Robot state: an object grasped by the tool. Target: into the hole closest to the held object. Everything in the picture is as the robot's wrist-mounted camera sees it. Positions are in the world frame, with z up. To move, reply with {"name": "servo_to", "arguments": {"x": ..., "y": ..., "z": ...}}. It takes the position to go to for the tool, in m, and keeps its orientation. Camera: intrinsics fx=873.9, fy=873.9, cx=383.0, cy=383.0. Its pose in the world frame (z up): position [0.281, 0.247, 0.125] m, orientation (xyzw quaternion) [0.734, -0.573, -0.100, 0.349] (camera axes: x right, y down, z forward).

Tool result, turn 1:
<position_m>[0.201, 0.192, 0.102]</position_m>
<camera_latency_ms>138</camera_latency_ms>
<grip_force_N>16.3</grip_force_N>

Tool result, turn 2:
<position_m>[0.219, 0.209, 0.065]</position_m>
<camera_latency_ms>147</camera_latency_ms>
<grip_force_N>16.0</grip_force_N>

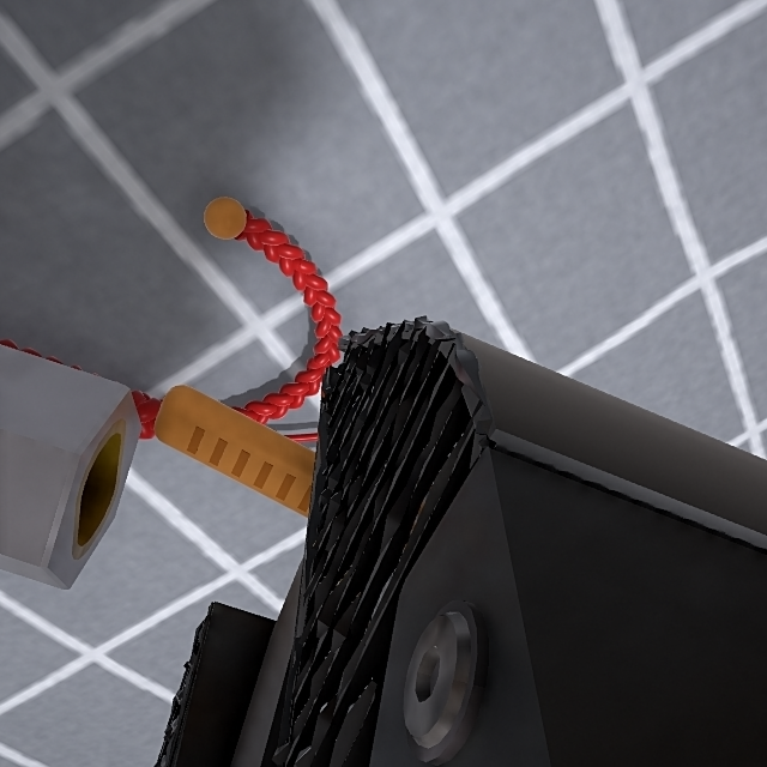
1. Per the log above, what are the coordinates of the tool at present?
[0.219, 0.209, 0.065]

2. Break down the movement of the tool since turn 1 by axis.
[0.018, 0.017, -0.037]

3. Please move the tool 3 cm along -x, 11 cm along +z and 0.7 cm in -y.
{"name": "servo_to", "arguments": {"x": 0.189, "y": 0.202, "z": 0.175}}
